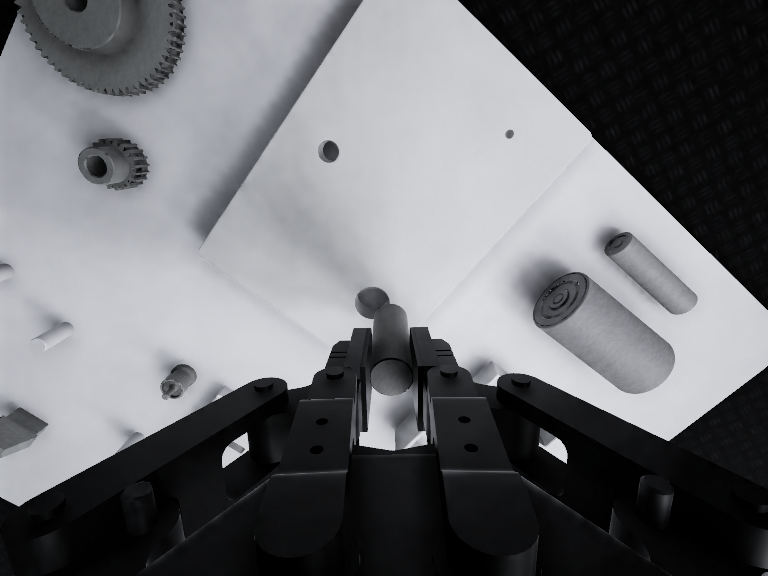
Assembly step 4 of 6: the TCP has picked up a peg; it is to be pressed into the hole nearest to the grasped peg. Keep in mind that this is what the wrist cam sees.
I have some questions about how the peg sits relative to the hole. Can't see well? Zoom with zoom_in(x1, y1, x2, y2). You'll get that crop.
zoom_in(320, 250, 470, 400)
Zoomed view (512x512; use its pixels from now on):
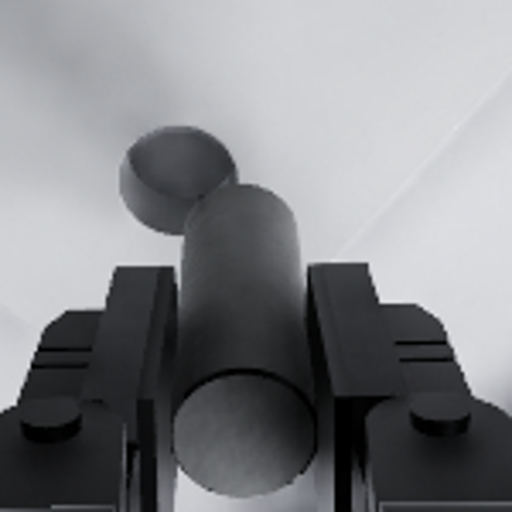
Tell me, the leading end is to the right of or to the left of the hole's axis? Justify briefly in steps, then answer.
Leading end at (240, 234), hole at (178, 181)
Gap along the axis ≈ 10.3 mm
Pushed straight in, it lands at (241, 204)
Its miss has a component of 64.1 px to the right
Scale that way ≈ 7.03 px/mm
Offset = 64.1 / 7.03 = 9.1 mm
Answer: right
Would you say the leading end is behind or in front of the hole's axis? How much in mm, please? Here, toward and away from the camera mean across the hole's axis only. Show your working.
Leading end at (240, 234), hole at (178, 181)
Gap along the axis ≈ 10.3 mm
Pushed straight in, it lands at (241, 204)
Its miss has a component of 19.7 px away from the viewer
Scale that way ≈ 6.48 px/mm
Offset = 19.7 / 6.48 = 3.0 mm
Answer: 3.0 mm behind
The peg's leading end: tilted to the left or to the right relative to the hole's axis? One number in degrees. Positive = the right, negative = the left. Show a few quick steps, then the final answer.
Leading end at (240, 234)
30 mm back along its center line: (242, 344)
If it were straight, that would be at (240, 343)
The difference has a component of 2.0 px to the right
At about 8.68 px/mm, that's 2.0 / 8.68 = 0.2 mm
Its rear end leans asin(0.2 / 30) = 0° that way
Answer: 0
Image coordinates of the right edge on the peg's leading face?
(298, 238)
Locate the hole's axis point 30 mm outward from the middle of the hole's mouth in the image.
(167, 275)
